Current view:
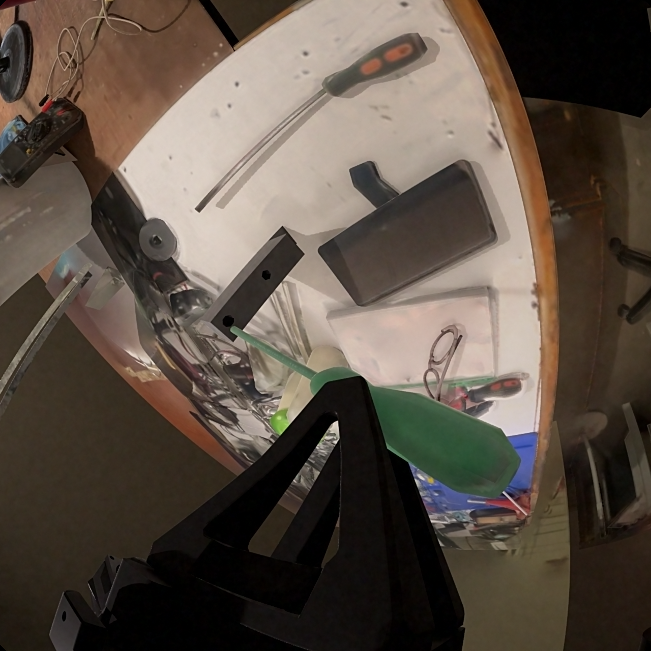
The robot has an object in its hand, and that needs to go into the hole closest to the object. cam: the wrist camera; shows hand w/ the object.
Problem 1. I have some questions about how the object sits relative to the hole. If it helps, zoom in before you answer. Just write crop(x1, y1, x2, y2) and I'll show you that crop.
crop(170, 270, 270, 370)
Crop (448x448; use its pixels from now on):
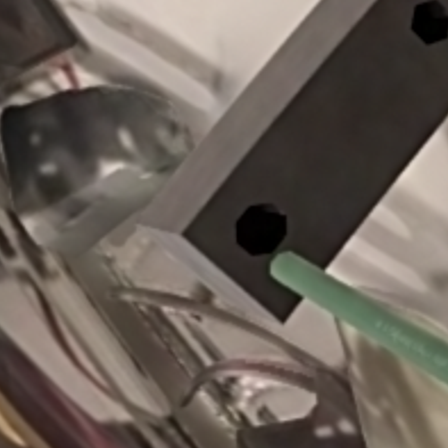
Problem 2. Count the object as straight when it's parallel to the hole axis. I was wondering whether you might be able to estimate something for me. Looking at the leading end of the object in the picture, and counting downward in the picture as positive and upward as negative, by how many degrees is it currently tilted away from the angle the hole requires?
-6°
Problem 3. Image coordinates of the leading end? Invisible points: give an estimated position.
(284, 265)
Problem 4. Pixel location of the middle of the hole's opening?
(261, 228)
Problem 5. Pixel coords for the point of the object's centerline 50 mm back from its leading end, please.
(390, 332)
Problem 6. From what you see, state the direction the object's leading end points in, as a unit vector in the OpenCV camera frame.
[-0.56, -0.18, 0.81]
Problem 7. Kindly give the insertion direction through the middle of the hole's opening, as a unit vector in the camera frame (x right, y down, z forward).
[-0.57, -0.07, 0.82]
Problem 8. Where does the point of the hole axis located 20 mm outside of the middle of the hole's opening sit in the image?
(295, 234)
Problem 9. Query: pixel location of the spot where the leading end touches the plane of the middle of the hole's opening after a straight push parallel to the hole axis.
(260, 259)
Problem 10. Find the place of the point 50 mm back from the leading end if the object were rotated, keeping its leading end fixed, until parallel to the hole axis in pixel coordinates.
(393, 293)
